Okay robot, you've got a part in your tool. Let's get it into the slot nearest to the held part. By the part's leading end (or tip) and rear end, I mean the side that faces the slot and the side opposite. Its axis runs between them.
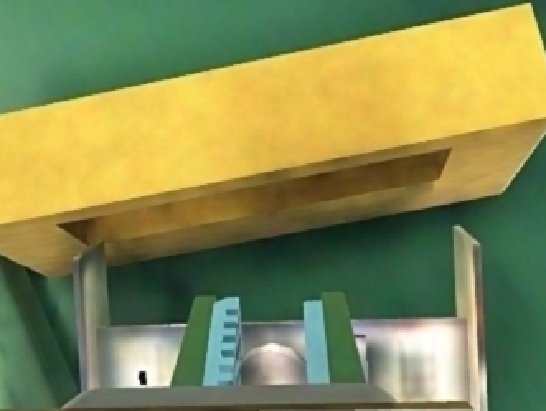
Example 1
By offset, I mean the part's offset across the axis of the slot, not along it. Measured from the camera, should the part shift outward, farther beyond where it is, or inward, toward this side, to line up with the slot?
Outward
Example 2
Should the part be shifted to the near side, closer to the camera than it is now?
No
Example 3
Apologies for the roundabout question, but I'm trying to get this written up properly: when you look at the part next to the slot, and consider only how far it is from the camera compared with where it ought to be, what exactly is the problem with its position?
It's too close to the camera
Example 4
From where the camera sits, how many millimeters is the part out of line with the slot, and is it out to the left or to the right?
2 mm, to the right
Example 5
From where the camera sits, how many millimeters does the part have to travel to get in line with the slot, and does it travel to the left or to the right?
2 mm, to the left
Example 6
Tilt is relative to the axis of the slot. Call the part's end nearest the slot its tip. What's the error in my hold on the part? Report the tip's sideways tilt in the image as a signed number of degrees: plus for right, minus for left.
7°
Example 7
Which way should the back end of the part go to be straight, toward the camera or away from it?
Toward the camera, by 21°.
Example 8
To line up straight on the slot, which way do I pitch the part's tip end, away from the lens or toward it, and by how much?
Away from the lens, 21°
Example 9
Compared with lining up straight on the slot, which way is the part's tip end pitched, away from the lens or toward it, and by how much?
Toward the lens, 21°
